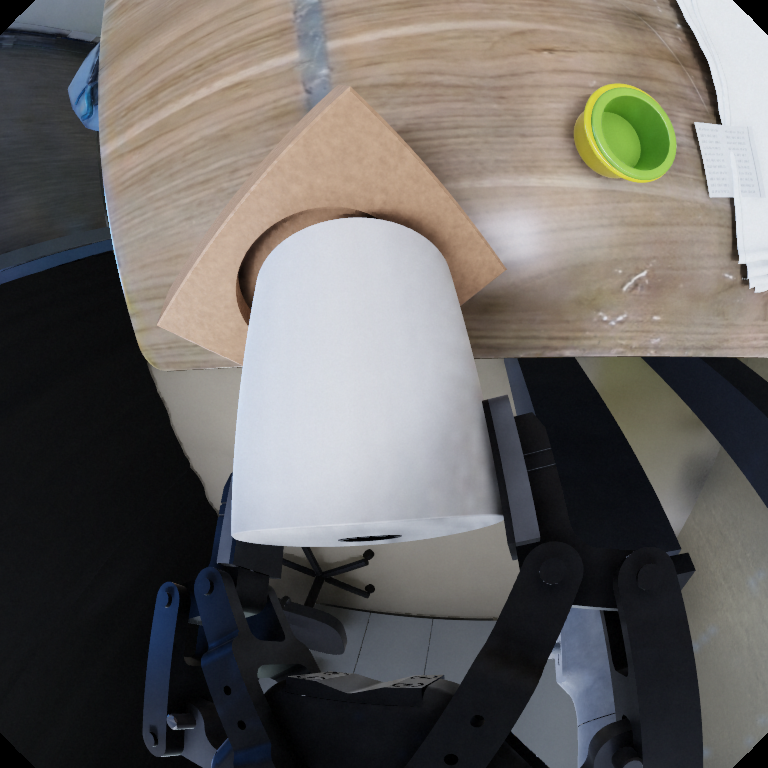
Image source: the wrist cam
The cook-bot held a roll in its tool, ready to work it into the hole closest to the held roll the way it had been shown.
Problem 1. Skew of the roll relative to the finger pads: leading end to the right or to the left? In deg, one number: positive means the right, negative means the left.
0

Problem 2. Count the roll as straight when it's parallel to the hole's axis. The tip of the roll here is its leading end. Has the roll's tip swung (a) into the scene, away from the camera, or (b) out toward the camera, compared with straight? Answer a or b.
b

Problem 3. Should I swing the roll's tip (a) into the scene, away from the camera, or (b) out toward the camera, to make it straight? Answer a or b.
a

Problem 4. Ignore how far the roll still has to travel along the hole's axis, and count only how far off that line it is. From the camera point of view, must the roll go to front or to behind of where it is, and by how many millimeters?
To behind, 3 mm

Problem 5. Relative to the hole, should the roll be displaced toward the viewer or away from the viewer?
Away from the viewer

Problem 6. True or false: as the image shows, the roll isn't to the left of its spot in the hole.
True

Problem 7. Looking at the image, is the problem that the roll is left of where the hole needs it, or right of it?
It's right of it.

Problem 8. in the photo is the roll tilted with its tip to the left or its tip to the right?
right

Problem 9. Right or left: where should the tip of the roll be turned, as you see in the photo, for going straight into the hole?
left

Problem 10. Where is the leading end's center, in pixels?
[354, 297]

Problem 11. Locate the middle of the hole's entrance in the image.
[326, 291]

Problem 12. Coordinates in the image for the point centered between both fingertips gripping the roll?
[368, 442]

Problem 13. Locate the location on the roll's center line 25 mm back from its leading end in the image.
[357, 355]

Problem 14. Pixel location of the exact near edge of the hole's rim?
[302, 210]

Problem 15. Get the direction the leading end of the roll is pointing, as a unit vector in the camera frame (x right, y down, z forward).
[-0.09, -0.88, 0.48]

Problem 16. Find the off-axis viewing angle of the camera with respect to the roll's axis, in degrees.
47

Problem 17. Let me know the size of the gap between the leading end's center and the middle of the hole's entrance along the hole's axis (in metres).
0.013

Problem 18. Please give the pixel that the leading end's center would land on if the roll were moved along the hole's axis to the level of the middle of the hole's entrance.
[347, 277]
